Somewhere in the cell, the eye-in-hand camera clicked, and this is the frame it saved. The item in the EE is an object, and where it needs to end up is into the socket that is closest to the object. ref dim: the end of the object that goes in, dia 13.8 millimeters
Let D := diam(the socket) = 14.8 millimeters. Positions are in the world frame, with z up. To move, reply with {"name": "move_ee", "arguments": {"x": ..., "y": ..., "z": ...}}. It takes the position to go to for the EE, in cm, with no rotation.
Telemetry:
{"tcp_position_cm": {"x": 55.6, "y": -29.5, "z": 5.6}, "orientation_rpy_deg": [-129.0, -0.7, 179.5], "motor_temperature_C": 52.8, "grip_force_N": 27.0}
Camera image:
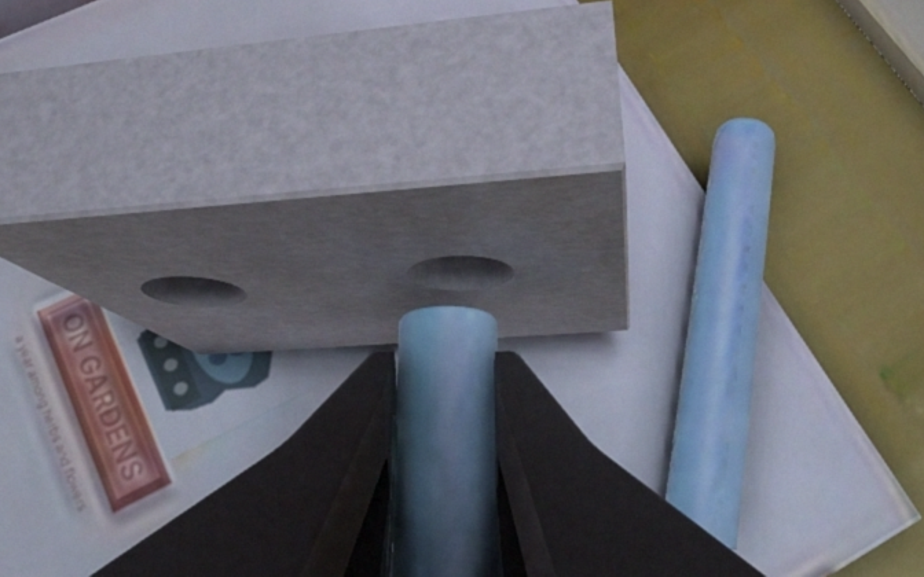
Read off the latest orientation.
[-129.0, -0.7, 179.5]

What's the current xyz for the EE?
{"x": 55.6, "y": -29.5, "z": 5.6}
